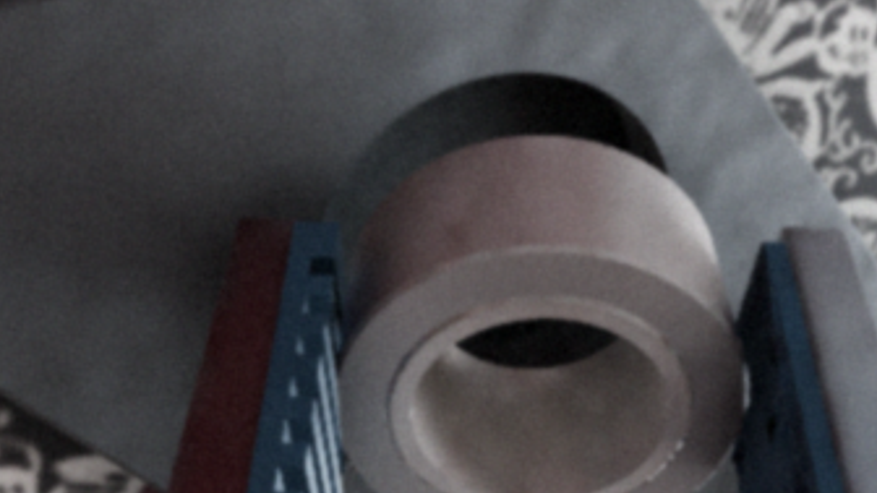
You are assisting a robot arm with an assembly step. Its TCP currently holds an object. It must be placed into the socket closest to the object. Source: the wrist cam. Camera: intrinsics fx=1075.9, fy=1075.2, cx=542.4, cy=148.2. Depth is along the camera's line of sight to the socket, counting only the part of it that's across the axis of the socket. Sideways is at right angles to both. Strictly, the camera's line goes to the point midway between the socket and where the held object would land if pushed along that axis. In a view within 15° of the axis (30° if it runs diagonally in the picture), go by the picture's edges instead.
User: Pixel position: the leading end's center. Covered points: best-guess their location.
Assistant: [534, 287]
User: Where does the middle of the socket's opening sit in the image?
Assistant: [503, 250]
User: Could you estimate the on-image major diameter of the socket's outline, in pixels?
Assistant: 380
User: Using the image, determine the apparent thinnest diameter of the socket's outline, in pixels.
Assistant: 310
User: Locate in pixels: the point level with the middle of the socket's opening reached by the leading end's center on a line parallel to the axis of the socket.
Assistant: [508, 250]
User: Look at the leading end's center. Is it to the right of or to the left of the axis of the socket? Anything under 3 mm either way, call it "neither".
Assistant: neither
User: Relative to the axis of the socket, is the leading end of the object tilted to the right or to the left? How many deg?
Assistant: 20.3 deg right
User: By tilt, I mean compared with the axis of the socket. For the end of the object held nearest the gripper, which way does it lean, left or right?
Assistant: left
